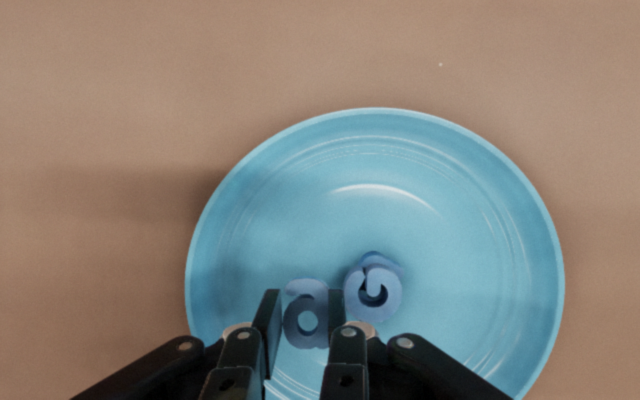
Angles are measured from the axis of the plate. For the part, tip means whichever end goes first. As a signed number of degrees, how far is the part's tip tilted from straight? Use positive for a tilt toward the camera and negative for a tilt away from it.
-14°
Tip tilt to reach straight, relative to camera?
14° toward the camera.
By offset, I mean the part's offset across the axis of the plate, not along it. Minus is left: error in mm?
-32.0 mm
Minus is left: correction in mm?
32.0 mm
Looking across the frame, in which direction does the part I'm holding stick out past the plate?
To the left.
